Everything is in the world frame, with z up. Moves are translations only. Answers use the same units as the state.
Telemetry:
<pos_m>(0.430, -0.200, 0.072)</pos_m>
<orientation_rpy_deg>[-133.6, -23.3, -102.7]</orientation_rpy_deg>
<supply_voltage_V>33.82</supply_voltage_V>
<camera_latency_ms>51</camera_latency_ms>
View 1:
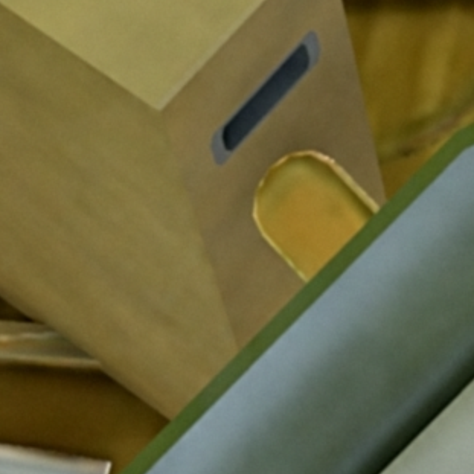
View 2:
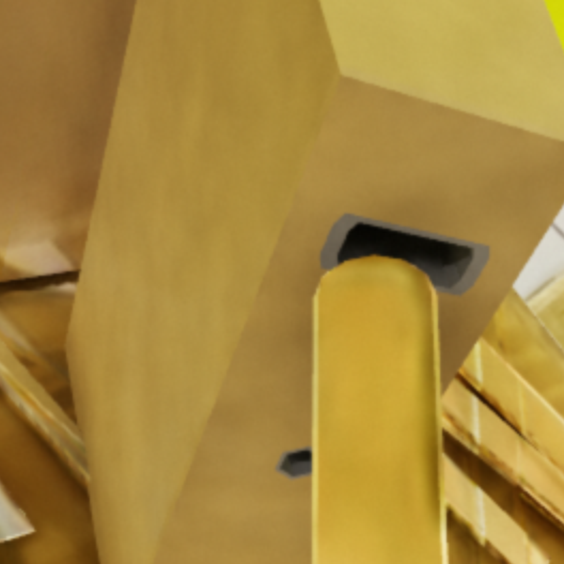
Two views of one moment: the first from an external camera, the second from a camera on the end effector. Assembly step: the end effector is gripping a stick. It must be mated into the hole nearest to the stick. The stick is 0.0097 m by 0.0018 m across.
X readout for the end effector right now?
0.430 m
